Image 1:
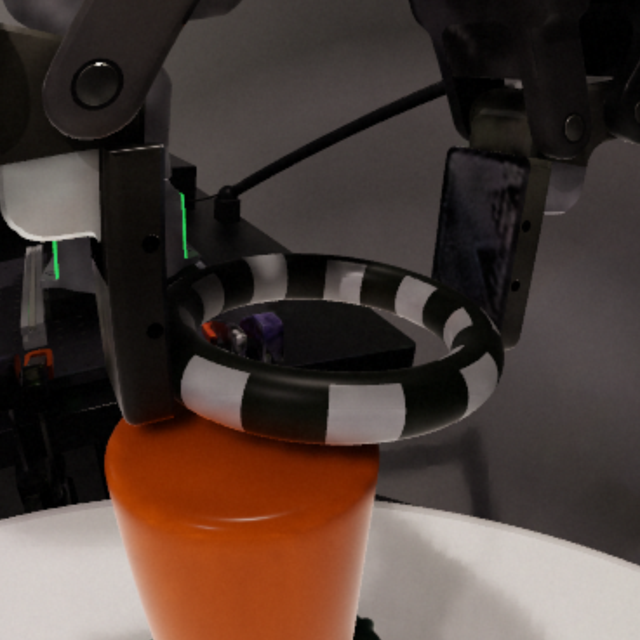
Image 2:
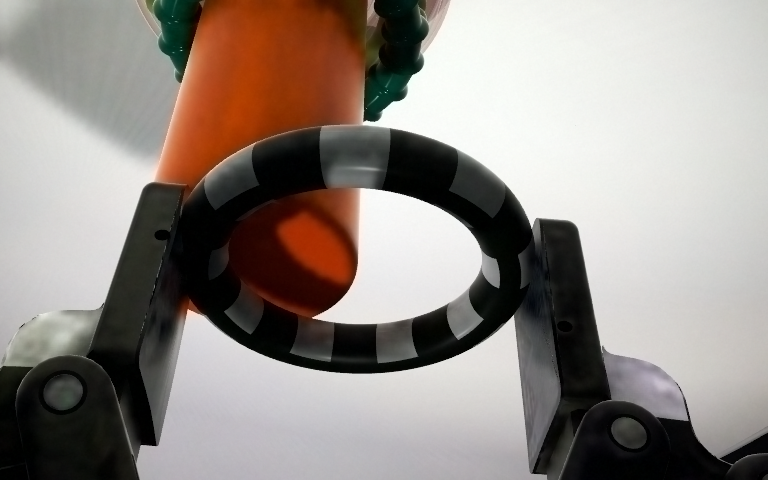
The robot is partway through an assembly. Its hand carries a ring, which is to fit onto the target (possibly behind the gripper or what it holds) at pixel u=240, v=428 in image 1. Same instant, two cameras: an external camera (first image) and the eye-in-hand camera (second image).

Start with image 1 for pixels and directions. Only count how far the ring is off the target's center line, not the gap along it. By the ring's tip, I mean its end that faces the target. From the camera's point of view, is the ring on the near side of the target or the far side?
The far side.
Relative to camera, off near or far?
Far
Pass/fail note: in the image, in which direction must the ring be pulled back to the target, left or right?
Left
